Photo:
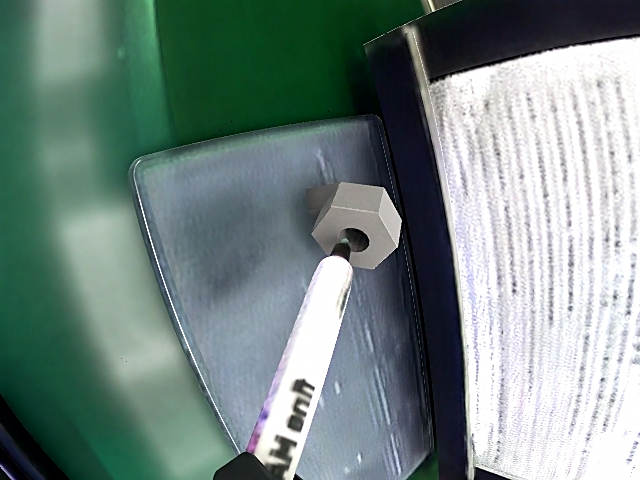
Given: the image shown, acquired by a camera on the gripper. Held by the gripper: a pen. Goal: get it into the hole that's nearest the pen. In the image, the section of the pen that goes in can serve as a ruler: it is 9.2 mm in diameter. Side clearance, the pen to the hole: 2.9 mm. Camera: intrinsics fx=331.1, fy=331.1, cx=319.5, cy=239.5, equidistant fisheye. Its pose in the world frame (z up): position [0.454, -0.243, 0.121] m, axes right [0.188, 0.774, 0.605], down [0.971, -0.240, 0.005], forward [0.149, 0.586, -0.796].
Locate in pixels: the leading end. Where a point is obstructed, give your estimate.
(345, 239)

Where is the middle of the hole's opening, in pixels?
(353, 240)

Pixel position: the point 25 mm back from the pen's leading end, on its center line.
(332, 279)

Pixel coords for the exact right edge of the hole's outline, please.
(369, 245)

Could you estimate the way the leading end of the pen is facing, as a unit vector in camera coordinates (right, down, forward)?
[0.27, -0.67, 0.70]

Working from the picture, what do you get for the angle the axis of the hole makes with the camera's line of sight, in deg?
44

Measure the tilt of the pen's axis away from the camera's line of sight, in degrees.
44

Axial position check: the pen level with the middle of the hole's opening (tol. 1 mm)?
yes

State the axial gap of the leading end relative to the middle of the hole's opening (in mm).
0.1

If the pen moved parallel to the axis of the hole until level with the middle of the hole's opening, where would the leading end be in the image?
(345, 239)

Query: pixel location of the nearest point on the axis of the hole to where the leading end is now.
(353, 240)

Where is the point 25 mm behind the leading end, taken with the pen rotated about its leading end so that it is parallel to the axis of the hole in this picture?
(332, 279)

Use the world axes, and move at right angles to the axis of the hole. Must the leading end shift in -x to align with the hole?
no

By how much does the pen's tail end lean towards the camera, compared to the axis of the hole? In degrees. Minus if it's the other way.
0

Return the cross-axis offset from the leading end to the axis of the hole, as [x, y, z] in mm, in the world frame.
[1.0, 2.1, 2.8]

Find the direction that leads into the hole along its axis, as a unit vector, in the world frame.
[-0.49, 0.78, -0.39]

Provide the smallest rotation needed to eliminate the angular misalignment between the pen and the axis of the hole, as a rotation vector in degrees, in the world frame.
[0, 0, 0]
